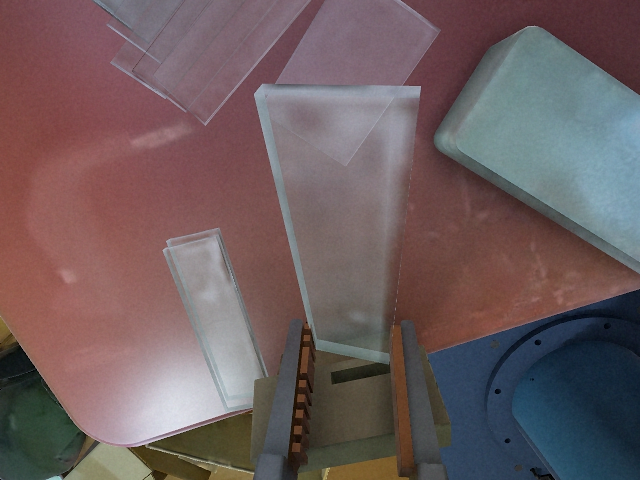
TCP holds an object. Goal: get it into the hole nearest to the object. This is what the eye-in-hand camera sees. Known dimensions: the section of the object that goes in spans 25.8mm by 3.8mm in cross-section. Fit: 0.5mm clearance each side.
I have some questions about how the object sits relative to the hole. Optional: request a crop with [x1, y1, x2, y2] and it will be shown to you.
[160, 90, 480, 410]
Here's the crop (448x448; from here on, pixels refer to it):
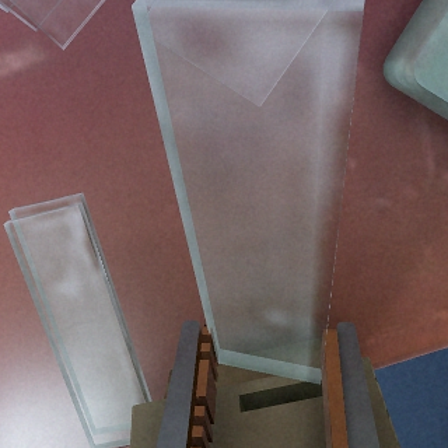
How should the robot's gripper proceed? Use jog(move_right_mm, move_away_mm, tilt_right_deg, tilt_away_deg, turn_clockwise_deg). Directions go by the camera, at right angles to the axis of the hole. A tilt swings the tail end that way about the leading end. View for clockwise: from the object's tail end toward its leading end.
jog(2.7, -0.4, -7, 7, -21)
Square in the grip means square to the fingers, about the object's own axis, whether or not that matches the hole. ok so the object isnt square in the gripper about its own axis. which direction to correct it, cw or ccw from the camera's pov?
ccw
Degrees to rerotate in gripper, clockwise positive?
-11°
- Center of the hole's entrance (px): x=289, y=393
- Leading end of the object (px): x=268, y=366
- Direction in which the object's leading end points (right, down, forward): [0.10, 0.68, 0.73]
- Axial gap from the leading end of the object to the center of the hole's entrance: 15.2 mm
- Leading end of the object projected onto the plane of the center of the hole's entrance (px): x=278, y=395
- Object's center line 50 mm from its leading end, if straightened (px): x=217, y=220
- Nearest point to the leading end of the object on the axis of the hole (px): x=279, y=363
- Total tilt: 9°
